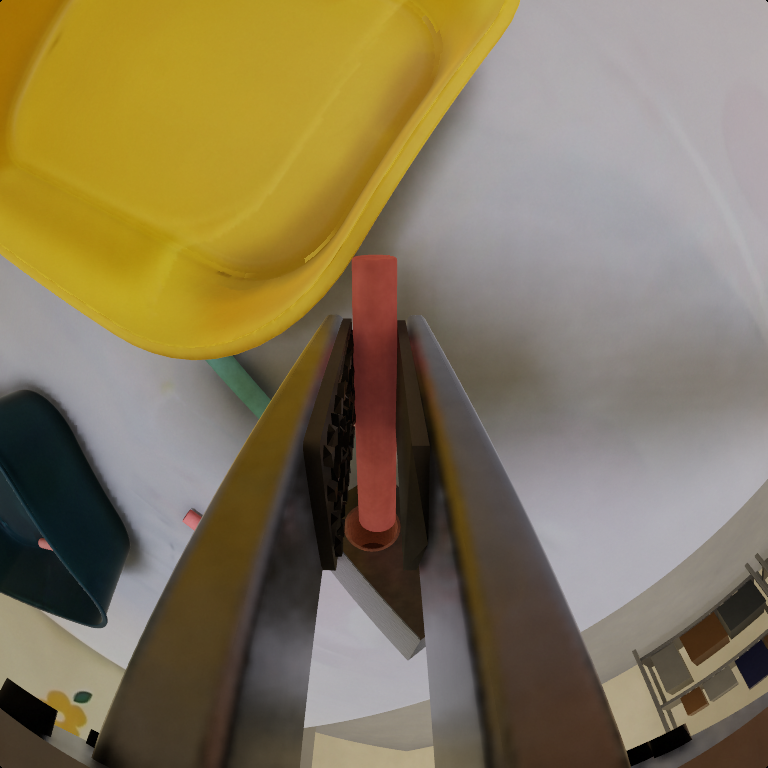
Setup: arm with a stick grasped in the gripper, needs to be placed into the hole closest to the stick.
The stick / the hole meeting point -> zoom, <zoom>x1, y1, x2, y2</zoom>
<zoom>290, 410, 450, 570</zoom>
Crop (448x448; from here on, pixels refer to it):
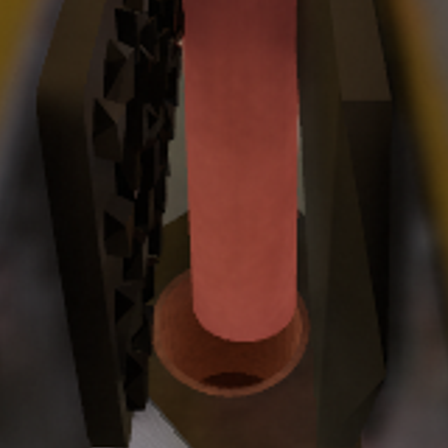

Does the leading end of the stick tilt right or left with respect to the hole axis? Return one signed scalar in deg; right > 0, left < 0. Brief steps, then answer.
Leading end at [244, 306]
30 mm back along its center line: [241, 73]
If it were straight, that would be at [244, 132]
The difference has a component of 2.5 px left
At about 11.71 px/mm, that's 2.5 / 11.71 = 0.2 mm
Its rear end leans asin(0.2 / 30) = 0° that way
Answer: 0

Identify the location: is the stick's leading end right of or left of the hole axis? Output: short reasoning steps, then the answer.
Leading end at [244, 306], hole at [230, 325]
Gap along the axis ≈ 2.9 mm
Pushed straight in, it lands at [244, 319]
Its miss has a component of 14.5 px right
Scale that way ≈ 9.35 px/mm
Offset = 14.5 / 9.35 = 1.6 mm
Answer: Right

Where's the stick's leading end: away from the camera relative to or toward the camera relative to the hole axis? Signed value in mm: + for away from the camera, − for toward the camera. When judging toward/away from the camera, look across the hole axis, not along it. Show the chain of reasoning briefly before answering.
Leading end at [244, 306], hole at [230, 325]
Gap along the axis ≈ 2.9 mm
Pushed straight in, it lands at [244, 319]
Its miss has a component of 6.2 px away from the camera
Scale that way ≈ 8.07 px/mm
Offset = 6.2 / 8.07 = 0.8 mm
Answer: 0.8

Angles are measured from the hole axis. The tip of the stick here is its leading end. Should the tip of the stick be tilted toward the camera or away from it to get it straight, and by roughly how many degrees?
Away from the camera, 14°

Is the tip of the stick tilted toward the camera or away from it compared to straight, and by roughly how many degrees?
Toward the camera, 14°

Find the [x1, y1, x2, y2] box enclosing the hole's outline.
[158, 265, 301, 389]

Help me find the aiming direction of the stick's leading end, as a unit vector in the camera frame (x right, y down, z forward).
[0.00, 0.90, 0.44]
